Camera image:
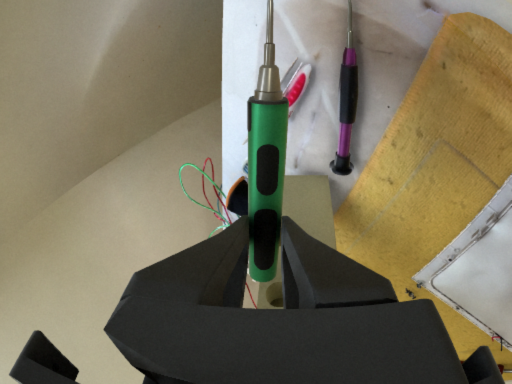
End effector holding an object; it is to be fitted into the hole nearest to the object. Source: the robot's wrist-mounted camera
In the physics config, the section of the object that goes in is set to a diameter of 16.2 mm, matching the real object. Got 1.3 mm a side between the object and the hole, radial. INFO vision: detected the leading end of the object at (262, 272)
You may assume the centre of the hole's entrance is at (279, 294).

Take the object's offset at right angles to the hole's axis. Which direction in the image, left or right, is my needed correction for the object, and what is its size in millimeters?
Right, 8.5 mm
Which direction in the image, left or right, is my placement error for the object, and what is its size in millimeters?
Left, 8.5 mm
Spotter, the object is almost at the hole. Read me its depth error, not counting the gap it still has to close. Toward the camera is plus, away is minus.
-2.9 mm
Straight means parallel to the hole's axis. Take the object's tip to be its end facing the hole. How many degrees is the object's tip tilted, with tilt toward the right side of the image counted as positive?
-7°
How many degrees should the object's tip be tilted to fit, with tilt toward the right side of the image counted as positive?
7°
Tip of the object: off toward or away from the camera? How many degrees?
Toward, 14°
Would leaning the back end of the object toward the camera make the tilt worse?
No
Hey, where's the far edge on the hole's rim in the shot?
(277, 281)
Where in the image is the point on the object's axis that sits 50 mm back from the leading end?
(265, 199)
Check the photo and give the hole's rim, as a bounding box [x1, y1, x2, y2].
[265, 281, 293, 307]
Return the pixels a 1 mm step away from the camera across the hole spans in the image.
1.4
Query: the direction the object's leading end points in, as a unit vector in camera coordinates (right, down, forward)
[-0.01, 0.86, 0.52]
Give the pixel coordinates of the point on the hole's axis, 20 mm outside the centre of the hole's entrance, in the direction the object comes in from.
(278, 282)
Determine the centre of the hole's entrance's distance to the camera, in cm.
17.9 cm
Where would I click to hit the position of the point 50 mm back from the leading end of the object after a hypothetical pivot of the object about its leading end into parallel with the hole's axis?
(253, 218)
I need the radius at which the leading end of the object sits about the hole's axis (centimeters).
0.90 cm
